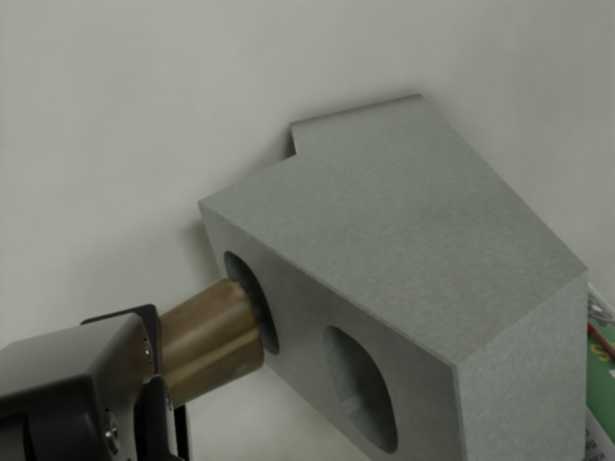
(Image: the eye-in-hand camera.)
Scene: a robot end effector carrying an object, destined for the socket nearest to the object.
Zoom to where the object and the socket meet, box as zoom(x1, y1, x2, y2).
zoom(110, 210, 360, 460)
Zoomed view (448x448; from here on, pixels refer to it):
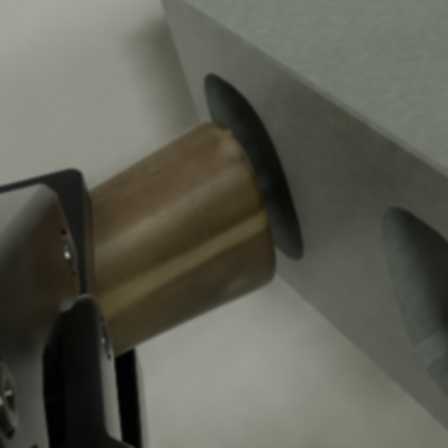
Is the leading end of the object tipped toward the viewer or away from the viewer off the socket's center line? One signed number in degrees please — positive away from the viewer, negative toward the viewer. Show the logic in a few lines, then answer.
Leading end at [244, 200]
20 mm back along its center line: [144, 252]
If it were straight, that would be at [146, 258]
The difference has a component of 1.2 px toward the viewer
At about 1.1 px/mm, that's 1.2 / 1.1 = 1.1 mm
Its back end leans asin(1.1 / 20) = 3° that way, so its leading end points away from the viewer
So: +3
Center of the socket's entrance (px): [253, 169]
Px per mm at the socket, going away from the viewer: 1.6
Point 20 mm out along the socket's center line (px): [156, 224]
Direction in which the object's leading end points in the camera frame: [0.80, -0.37, 0.46]
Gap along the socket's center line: 4.3 mm
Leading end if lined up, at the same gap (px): [233, 180]
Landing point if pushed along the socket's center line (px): [264, 188]
